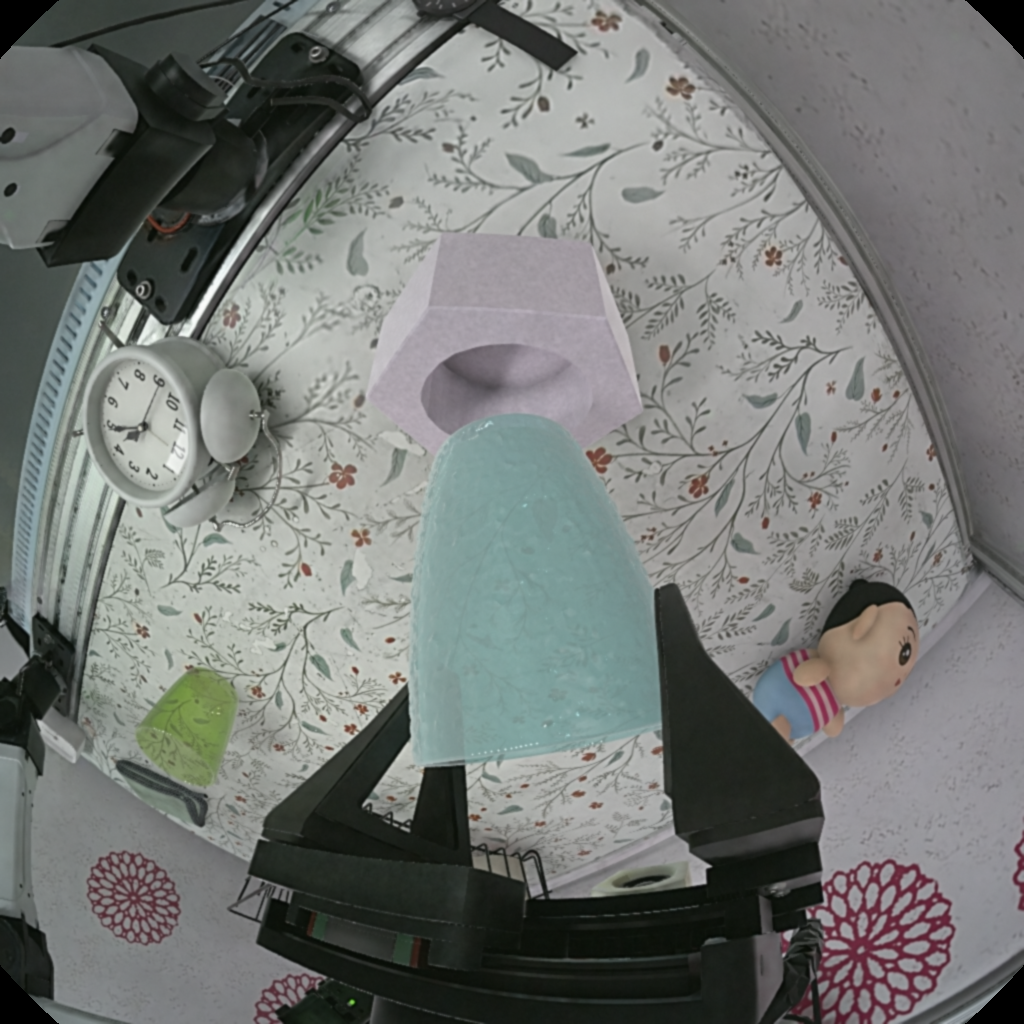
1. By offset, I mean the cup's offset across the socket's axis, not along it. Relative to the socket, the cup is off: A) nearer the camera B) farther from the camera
A
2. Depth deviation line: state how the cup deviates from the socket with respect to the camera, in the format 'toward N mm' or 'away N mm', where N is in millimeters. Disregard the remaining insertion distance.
toward 6 mm
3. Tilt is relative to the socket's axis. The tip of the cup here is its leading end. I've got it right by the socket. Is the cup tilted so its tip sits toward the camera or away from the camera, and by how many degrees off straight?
Tip away from the camera, 7°
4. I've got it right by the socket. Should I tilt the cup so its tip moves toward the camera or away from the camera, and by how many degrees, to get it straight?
Tip toward the camera, 7°
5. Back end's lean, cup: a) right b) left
a
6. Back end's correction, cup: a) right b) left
b
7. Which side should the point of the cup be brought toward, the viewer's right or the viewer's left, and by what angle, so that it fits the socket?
The viewer's right, 8°
